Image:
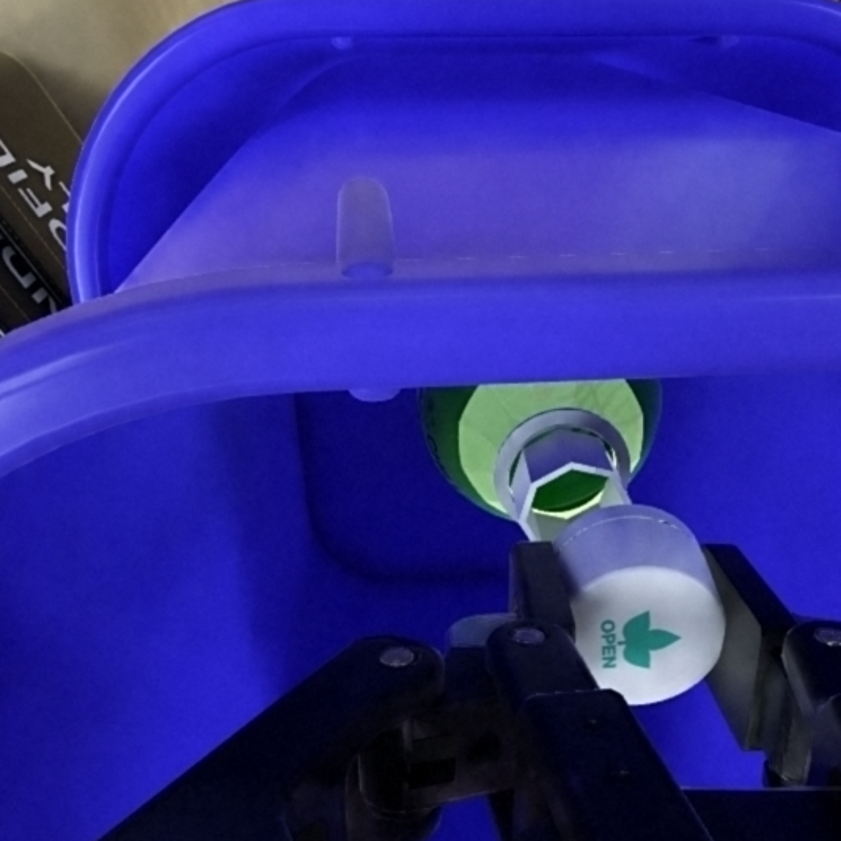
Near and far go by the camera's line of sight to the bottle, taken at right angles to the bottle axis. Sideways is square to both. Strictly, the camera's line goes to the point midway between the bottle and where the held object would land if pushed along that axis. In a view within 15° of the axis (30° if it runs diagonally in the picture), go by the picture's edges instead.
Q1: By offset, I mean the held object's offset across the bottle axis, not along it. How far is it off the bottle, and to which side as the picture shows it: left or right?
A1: 4.9 mm to the right

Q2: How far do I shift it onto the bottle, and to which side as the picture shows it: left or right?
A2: 4.9 mm to the left

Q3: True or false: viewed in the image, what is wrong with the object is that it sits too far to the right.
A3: True

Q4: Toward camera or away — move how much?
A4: 1.8 mm away from the camera.

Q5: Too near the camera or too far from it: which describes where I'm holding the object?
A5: Too near the camera.

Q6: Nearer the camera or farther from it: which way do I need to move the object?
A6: Farther from it.

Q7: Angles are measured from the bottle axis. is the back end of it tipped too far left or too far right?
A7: left

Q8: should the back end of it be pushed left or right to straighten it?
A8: right

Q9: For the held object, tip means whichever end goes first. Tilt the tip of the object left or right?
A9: Left
